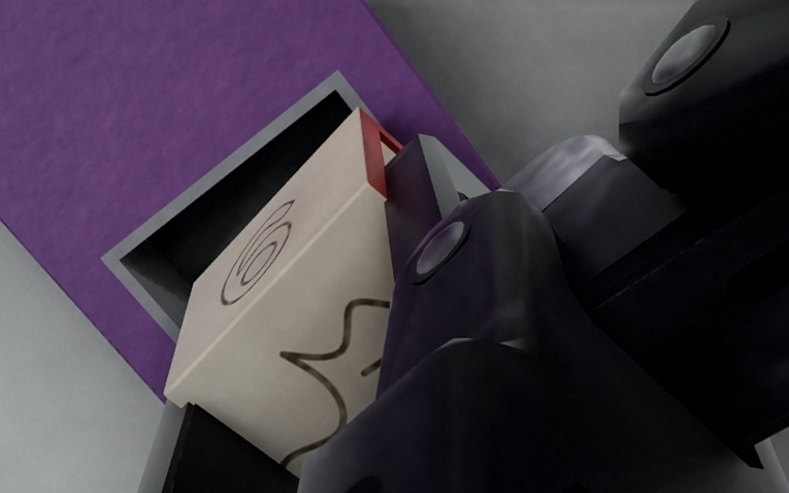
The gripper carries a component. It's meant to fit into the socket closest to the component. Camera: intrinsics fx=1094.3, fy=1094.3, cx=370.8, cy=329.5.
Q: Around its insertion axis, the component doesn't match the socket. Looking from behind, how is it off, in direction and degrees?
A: Counter-clockwise by 9.7°

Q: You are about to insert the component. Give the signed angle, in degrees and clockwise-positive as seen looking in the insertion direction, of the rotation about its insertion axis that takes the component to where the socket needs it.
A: +9.7°

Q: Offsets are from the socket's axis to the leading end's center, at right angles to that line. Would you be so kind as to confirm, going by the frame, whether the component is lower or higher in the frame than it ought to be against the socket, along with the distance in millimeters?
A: Higher, 2 mm

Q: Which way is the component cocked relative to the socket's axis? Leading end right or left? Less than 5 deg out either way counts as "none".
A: none

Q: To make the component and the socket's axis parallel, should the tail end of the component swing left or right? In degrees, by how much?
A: 1.1 deg left

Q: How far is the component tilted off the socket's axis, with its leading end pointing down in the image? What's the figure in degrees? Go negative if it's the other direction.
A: -7.2

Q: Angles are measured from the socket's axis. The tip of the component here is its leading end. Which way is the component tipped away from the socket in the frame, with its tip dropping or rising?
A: rising
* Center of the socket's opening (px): (310, 279)
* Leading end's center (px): (362, 270)
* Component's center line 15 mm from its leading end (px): (367, 319)
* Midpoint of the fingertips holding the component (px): (361, 320)
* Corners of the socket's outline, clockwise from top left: (119, 259), (337, 87), (497, 298), (285, 452)
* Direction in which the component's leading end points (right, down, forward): [-0.05, -0.42, 0.91]
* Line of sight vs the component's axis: 21.6 deg
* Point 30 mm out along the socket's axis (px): (303, 352)
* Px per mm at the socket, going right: 7.7

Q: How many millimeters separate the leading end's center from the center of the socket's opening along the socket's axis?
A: Can't tell exactly when looking along the axis: about 0 to 15 mm. A side view would settle it.
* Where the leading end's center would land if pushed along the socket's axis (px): (361, 261)
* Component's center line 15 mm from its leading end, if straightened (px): (365, 303)
